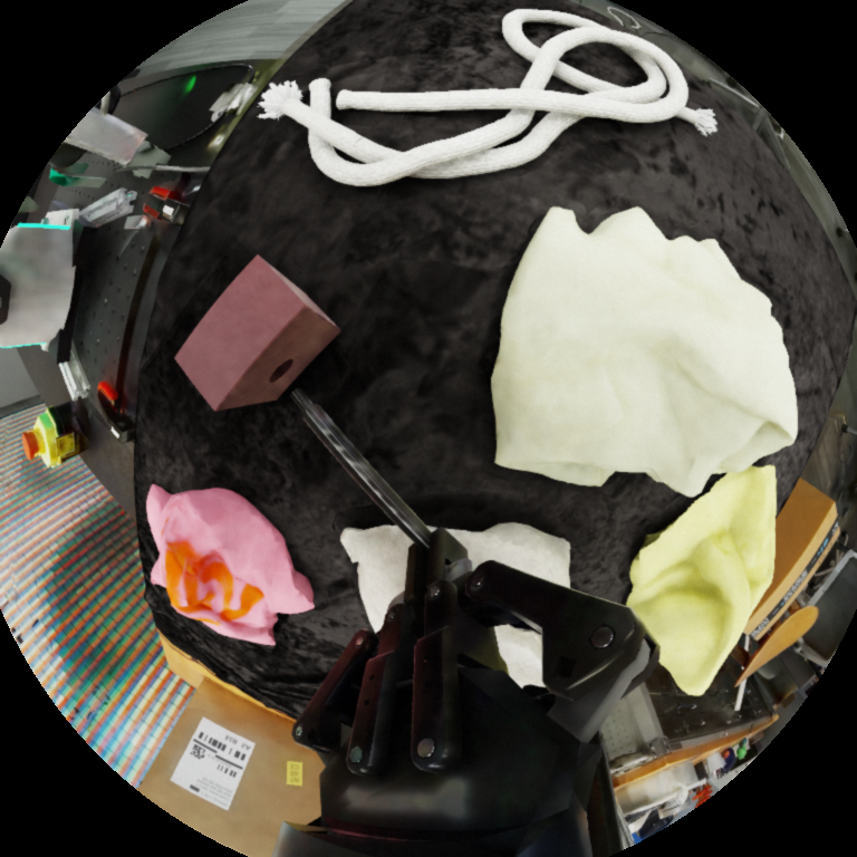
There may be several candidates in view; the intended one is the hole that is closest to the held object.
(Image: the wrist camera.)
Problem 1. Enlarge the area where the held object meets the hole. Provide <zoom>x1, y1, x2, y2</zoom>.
<zoom>230, 330, 350, 450</zoom>
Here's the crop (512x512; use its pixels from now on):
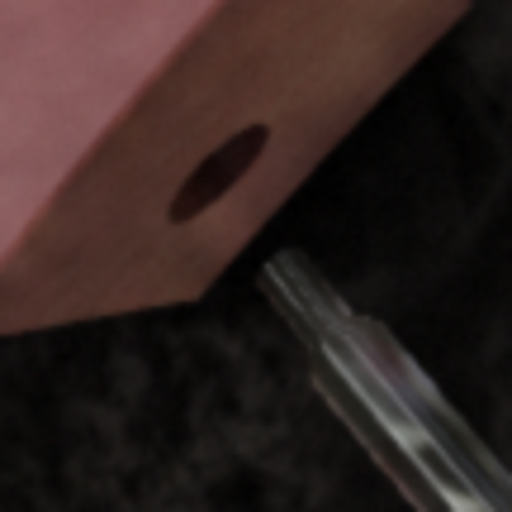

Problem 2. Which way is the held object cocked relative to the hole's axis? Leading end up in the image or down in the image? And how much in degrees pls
Up, 4 deg

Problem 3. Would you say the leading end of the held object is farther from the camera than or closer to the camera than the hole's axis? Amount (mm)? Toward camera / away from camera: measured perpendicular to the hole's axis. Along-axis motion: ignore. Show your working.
Leading end at (277, 264), hole at (218, 173)
Gap along the axis ≈ 13.1 mm
Pushed straight in, it lands at (203, 182)
Its miss has a component of 4.3 px closer to the camera
Scale that way ≈ 2.51 px/mm
Offset = 4.3 / 2.51 = 1.7 mm
=> Closer, 1.7 mm

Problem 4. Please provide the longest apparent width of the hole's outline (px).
138 px

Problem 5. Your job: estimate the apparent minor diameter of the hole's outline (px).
39 px

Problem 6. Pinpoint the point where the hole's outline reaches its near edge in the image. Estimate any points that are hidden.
(205, 158)

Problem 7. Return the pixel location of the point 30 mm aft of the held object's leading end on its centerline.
(445, 470)

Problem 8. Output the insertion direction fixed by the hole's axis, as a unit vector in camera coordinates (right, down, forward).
[-0.69, -0.71, -0.15]

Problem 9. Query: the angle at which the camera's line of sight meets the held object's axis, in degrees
71 deg

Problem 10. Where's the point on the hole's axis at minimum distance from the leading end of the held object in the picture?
(292, 255)
